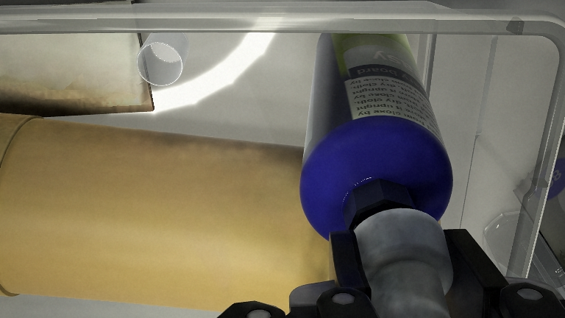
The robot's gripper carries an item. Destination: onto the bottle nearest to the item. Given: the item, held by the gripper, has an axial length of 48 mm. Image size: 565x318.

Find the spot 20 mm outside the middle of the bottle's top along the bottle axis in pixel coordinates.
(395, 274)

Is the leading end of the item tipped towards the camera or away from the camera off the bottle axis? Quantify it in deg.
towards, 6 degrees

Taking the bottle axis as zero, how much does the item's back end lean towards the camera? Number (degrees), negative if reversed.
-6

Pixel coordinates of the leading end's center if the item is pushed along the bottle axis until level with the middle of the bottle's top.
(391, 229)

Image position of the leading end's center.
(395, 244)

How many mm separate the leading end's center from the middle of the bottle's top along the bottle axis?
7.3 mm

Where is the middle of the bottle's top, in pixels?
(384, 230)

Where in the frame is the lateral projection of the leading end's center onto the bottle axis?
(388, 245)

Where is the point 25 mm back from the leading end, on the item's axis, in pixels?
(413, 312)
